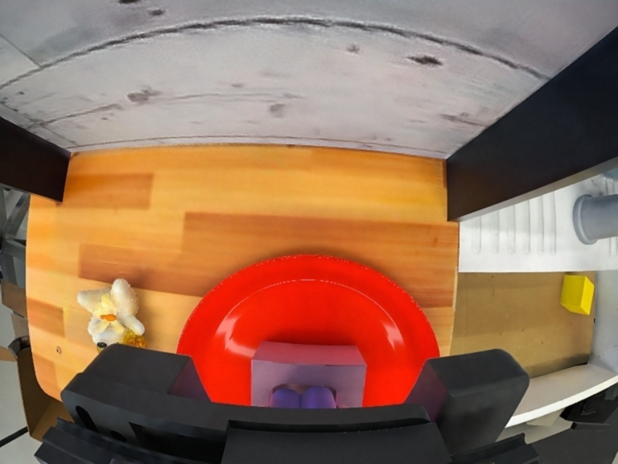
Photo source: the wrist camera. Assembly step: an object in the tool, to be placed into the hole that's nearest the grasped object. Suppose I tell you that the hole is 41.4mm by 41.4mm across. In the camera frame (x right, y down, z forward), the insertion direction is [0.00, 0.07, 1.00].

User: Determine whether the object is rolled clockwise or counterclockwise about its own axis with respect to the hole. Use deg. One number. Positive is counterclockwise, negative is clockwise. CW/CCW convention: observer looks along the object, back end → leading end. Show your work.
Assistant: Across its leading end, its midline runs from [272, 415] to [334, 410]
Matched to the hole, that would run from [272, 411] to [334, 414]
So it's rolled about 8° counterclockwise
So: 8

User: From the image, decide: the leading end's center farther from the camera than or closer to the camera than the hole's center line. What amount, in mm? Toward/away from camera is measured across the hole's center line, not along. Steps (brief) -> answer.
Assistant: Leading end at [303, 413], hole at [303, 414]
Gap along the axis ≈ 2.8 mm
Pushed straight in, it lands at [303, 411]
Its miss has a component of 2.9 px closer to the camera
Scale that way ≈ 1.36 px/mm
Offset = 2.9 / 1.36 = 2.1 mm
So: 2.1 mm closer

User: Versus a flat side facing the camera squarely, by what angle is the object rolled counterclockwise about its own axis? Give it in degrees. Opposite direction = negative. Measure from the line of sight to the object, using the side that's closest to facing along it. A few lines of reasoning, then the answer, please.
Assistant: Across its leading end, its midline runs from [272, 415] to [334, 410]
Square to the camera, that would run from [272, 413] to [334, 413]
So it's rolled about 5° counterclockwise
So: 5

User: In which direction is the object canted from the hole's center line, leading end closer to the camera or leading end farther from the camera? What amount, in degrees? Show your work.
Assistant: If it were straight, the object would be seen about 32° from end-on
It's seen about 26° from end-on
Its back end leans 32 - 26 = 6° closer to the camera, so its leading end points farther from the camera
So: 6° farther

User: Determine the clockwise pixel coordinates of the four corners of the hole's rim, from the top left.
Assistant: [269, 382], [341, 385], [335, 441], [268, 438]

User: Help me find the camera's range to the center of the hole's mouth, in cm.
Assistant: 18.2 cm

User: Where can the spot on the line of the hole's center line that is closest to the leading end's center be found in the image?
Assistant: [303, 416]
